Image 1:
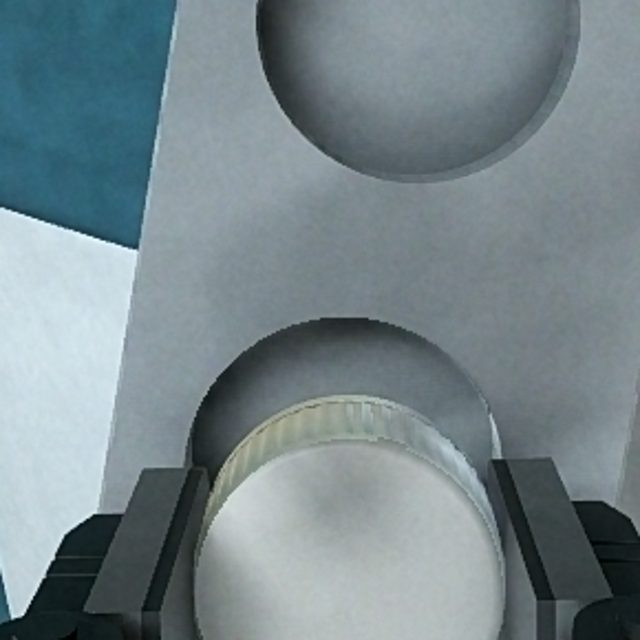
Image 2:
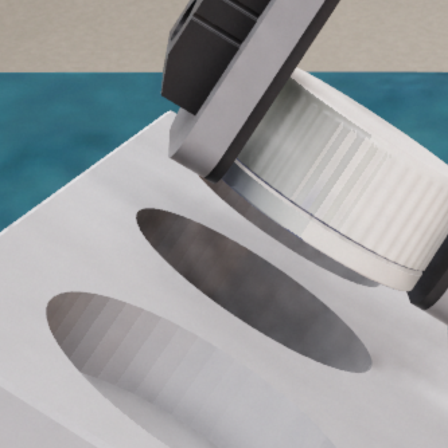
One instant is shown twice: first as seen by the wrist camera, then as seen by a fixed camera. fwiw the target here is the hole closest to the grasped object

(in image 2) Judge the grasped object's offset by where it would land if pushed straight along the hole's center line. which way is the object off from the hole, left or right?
right

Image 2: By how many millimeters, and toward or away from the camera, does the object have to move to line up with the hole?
3.1 mm away from the camera.

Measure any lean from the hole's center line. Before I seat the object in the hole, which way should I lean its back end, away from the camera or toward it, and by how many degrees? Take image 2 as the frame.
Toward the camera, by 2.0 degrees.

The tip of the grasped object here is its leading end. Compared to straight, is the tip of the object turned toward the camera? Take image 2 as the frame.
Yes

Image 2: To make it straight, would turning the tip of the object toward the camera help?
No
